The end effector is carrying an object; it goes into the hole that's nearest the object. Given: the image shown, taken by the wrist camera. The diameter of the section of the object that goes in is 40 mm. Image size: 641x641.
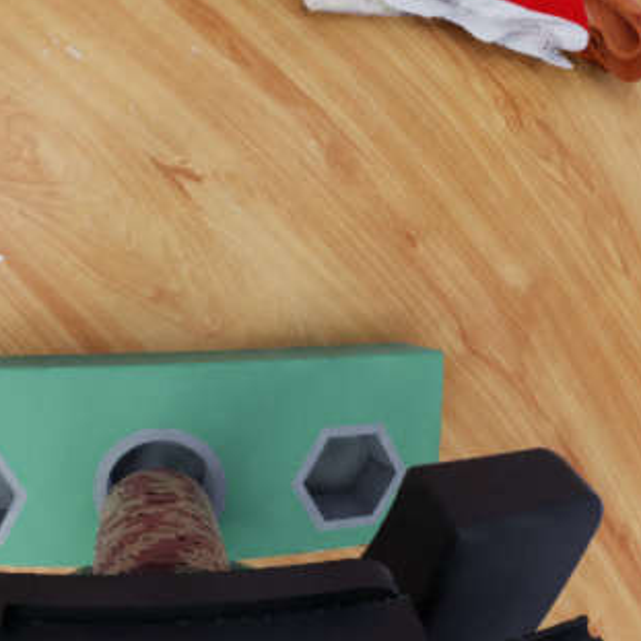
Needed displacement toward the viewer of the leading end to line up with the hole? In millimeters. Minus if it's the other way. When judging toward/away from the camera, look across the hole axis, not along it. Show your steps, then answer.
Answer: Leading end at (157, 520), hole at (160, 493)
Gap along the axis ≈ 11.9 mm
Pushed straight in, it lands at (155, 507)
Its miss has a component of 14.0 px away from the viewer
Scale that way ≈ 2.48 px/mm
Offset = 14.0 / 2.48 = 5.6 mm
Answer: 5.6
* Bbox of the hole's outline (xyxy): [106, 440, 214, 542]
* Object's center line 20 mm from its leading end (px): (158, 545)
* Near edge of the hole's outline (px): (154, 440)
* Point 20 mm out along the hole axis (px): (163, 513)
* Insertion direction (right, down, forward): [-0.07, -0.04, 1.00]
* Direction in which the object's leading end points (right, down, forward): [-0.06, -0.06, 1.00]
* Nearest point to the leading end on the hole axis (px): (162, 504)
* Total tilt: 2°
